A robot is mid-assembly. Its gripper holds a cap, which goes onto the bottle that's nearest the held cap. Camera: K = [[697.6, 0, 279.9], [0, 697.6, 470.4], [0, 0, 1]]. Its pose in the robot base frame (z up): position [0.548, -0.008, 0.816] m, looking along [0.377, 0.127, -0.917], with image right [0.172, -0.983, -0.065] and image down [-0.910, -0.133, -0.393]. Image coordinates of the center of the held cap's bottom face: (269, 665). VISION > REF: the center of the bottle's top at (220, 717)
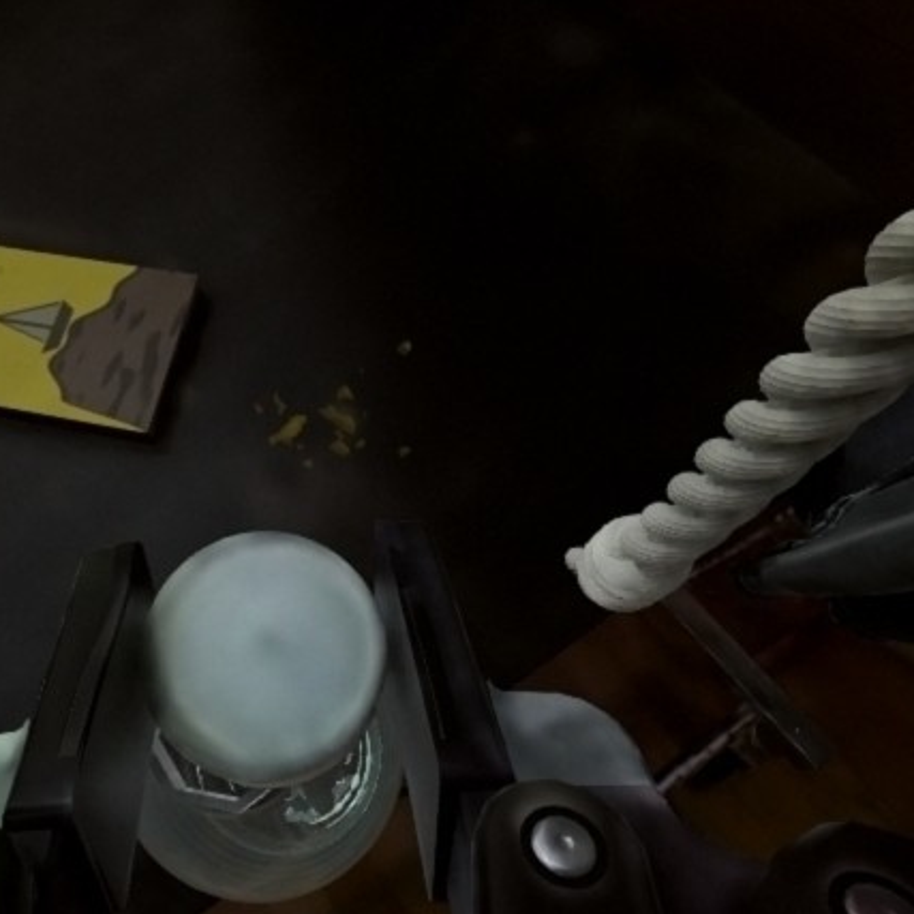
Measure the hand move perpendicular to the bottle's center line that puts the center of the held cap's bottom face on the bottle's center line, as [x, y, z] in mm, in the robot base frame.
[-7.1, 6.2, 0.0]

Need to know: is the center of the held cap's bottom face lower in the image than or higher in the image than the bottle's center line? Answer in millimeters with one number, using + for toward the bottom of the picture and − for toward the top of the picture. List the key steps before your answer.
Leading end at (269, 665), bottle at (220, 717)
Gap along the axis ≈ 7.1 mm
Pushed straight on, it lands at (273, 672)
Its miss has a component of 44.7 px toward the top of the picture
Scale that way ≈ 7.5 px/mm
Offset = 44.7 / 7.5 = 6.0 mm
=> -6.0

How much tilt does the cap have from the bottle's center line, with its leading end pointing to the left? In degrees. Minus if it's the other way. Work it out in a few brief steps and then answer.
Leading end at (269, 665)
10 mm back along its center line: (261, 648)
If it were straight, that would be at (262, 653)
The difference has a component of 1.6 px to the left
At about 8.41 px/mm, that's 1.6 / 8.41 = 0.2 mm
Its rear end leans asin(0.2 / 10) = 1° that way, so its leading end points to the right
=> -1

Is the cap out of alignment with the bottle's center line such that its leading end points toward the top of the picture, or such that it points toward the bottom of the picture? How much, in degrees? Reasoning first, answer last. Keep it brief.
Leading end at (269, 665)
10 mm back along its center line: (261, 648)
If it were straight, that would be at (262, 653)
The difference has a component of 5.6 px toward the top of the picture
At about 8.62 px/mm, that's 5.6 / 8.62 = 0.6 mm
Its rear end leans asin(0.6 / 10) = 3° that way, so its leading end points toward the bottom of the picture
=> down, 3 degrees

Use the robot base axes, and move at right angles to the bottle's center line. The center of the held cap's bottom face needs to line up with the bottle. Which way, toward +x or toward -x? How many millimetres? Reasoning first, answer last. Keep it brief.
Move to the right ≈ -7.4 mm, along [0.17, -0.99, 0.00]
Move toward the bottom of the picture ≈ 6.0 mm, along [-0.99, -0.17, 0.00]
x: -7.4 × 0.17 + 6.0 × -0.99 = -7.2 mm
=> -x, 7.2 mm

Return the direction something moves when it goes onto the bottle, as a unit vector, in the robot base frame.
[0.00, 0.00, -1.00]

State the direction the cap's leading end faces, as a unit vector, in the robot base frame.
[-0.06, -0.03, -1.00]

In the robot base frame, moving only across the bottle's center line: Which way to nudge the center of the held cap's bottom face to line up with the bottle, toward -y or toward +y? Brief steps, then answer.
Move to the right ≈ -7.4 mm, along [0.17, -0.99, 0.00]
Move toward the bottom of the picture ≈ 6.0 mm, along [-0.99, -0.17, 0.00]
y: -7.4 × -0.99 + 6.0 × -0.17 = 6.3 mm
=> +y

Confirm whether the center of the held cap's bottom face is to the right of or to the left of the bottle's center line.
right

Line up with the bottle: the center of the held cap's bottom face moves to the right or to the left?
left
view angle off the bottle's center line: 9 degrees
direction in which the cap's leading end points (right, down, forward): [0.08, 0.45, 0.89]
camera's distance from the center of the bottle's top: 10.2 cm
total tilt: 4 degrees
